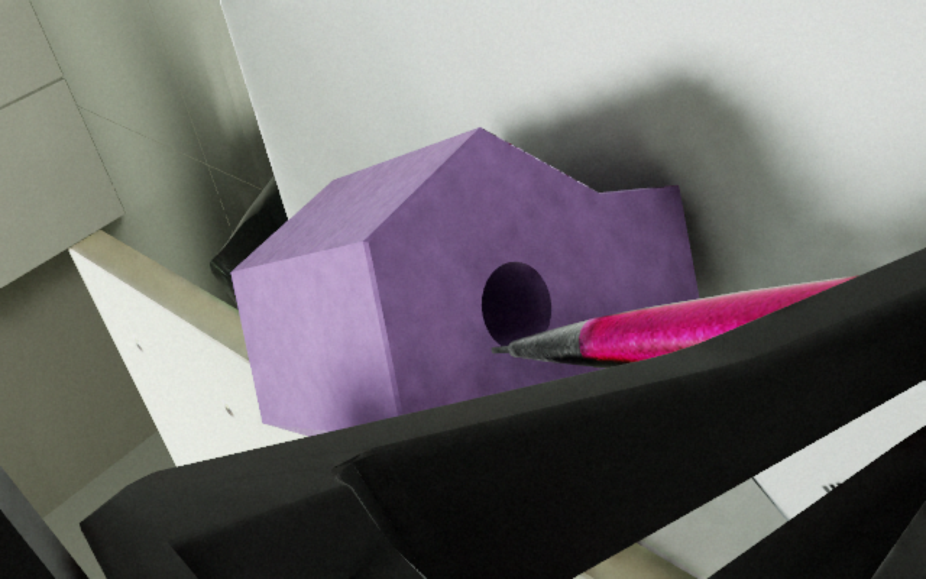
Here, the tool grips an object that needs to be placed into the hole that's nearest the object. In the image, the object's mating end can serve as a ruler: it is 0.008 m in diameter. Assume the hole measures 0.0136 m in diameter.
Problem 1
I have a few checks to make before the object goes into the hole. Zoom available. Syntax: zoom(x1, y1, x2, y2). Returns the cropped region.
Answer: zoom(380, 220, 660, 500)
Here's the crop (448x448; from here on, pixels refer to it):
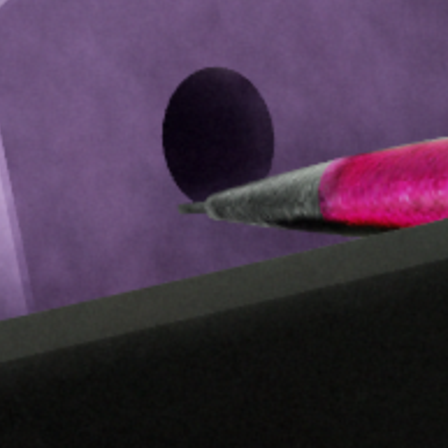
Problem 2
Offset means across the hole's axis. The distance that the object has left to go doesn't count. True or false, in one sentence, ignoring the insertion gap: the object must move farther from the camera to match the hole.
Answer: True, it must move farther from the camera.
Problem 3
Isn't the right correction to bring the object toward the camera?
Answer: No
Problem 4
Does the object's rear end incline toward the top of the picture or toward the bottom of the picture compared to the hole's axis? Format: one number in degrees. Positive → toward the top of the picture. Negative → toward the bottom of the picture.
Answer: 1
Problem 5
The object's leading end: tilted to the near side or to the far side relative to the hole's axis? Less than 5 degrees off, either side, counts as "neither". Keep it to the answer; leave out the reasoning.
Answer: neither
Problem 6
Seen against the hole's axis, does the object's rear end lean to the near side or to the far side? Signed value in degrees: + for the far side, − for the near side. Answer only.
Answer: 1
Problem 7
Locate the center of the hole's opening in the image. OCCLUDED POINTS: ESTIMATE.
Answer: [219, 138]
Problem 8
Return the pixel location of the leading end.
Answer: [181, 209]
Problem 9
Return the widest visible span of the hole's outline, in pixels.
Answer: 145
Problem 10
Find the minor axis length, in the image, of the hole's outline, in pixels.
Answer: 111
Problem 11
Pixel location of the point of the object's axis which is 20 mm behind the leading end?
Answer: [338, 197]
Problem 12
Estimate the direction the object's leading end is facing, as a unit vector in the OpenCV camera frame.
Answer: [-0.60, 0.10, 0.79]
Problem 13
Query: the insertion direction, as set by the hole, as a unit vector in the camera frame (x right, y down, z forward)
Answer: [-0.59, 0.07, 0.81]
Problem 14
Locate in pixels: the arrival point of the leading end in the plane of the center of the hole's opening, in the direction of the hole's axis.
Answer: [176, 209]
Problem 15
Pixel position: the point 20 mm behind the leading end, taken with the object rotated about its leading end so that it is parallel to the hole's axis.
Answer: [334, 204]
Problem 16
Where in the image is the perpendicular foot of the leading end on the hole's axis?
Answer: [225, 138]
